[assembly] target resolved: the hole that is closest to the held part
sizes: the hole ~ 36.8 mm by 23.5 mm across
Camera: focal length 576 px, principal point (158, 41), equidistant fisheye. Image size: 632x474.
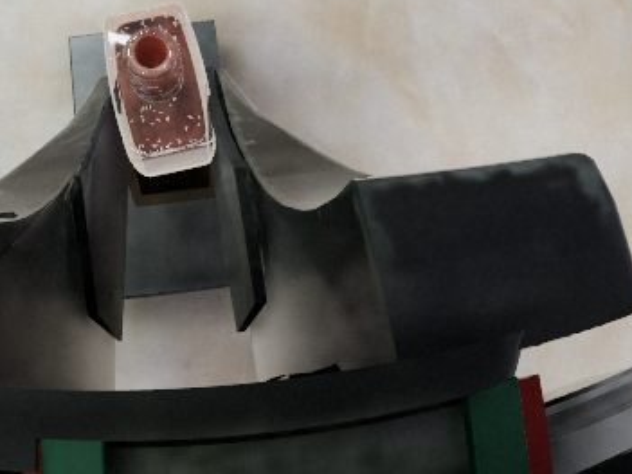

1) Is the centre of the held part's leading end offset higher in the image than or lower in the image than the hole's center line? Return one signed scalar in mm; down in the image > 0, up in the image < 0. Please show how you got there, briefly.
Lower end at (166, 113), hole at (168, 126)
Gap along the axis ≈ 8.7 mm
Pushed straight in, it lands at (166, 120)
Its miss has a component of 6.5 px up in the image
Scale that way ≈ 3.46 px/mm
Offset = 6.5 / 3.46 = 1.9 mm
So: -1.9
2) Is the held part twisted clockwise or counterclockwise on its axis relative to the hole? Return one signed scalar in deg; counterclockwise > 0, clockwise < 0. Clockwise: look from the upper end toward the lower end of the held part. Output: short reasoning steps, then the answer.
Across its lower end, its midline runs from (129, 121) to (202, 105)
Matched to the hole, that would run from (129, 118) to (203, 108)
So it's rolled about 5° counterclockwise
So: 5
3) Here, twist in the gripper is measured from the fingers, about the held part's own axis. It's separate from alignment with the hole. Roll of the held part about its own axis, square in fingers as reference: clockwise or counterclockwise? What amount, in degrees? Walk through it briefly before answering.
Across its lower end, its midline runs from (129, 121) to (202, 105)
Square in the fingers, that would run from (129, 116) to (203, 110)
So it's rolled about 8° counterclockwise
So: 8° counterclockwise
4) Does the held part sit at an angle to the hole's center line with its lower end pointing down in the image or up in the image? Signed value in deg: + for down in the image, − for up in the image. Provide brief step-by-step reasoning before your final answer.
Lower end at (166, 113)
30 mm back along its center line: (156, 76)
If it were straight, that would be at (164, 83)
The difference has a component of 7.1 px up in the image
At about 4.4 px/mm, that's 7.1 / 4.4 = 1.6 mm
Its upper end leans asin(1.6 / 30) = 3° that way, so its lower end points down in the image
So: 3
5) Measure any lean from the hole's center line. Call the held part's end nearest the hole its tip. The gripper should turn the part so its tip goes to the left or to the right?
So the tip goes to the left.
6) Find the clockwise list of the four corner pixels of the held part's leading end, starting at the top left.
(119, 66), (189, 50), (216, 163), (141, 179)
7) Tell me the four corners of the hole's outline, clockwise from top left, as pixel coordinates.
(120, 69), (200, 60), (218, 185), (134, 196)
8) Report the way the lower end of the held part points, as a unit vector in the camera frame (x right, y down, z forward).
[0.08, 0.39, 0.92]
